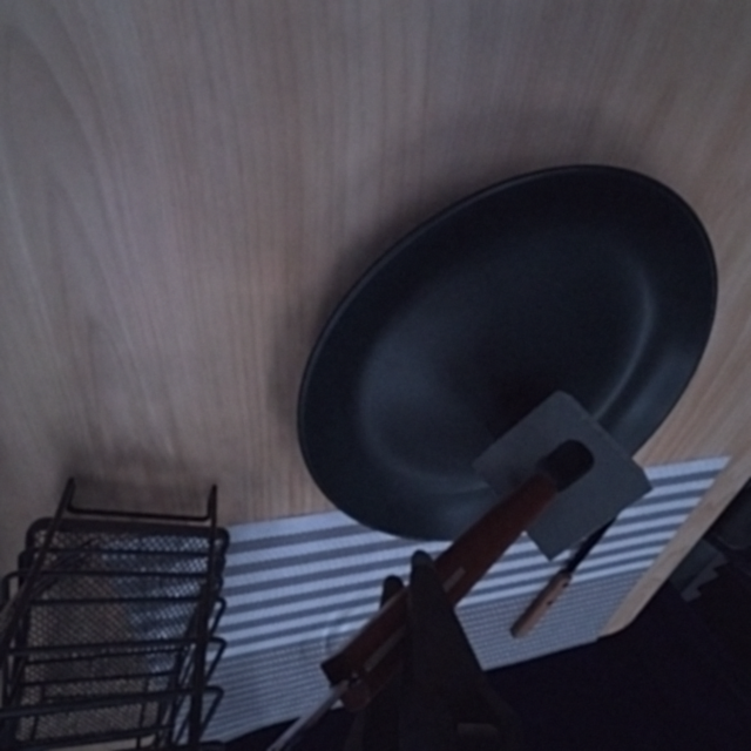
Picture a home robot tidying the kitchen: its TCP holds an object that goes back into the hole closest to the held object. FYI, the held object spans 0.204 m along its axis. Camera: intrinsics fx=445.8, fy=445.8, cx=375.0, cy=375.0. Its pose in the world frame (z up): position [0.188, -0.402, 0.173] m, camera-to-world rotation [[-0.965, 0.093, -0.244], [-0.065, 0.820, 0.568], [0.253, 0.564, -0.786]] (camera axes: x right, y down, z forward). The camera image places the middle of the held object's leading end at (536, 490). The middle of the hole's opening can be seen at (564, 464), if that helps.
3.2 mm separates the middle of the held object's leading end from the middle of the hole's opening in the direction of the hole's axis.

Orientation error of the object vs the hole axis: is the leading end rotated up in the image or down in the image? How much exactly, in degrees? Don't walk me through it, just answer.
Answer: Up, 16 deg
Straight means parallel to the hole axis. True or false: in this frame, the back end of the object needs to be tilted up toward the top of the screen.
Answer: True
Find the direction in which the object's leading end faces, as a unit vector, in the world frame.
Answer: [-0.84, 0.19, -0.52]
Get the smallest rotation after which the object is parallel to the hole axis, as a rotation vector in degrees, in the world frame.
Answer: [10, -6, -19]
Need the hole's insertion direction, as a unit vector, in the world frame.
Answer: [-0.67, 0.53, -0.52]
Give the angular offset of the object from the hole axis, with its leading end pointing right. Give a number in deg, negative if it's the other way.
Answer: 15
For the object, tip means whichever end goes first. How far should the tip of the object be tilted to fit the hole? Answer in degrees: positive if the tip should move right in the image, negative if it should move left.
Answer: -15°
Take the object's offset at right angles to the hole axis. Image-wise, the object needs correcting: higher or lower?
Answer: Higher
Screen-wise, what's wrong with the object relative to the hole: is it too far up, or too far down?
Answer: It's too far down on the screen.
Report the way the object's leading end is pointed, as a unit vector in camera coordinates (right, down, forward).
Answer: [0.66, -0.21, 0.72]
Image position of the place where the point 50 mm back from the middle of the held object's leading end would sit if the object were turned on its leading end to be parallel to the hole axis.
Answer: (506, 518)
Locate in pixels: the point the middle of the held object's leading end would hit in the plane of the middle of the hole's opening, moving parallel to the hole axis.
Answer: (537, 489)
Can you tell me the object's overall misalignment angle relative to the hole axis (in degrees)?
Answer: 22 deg
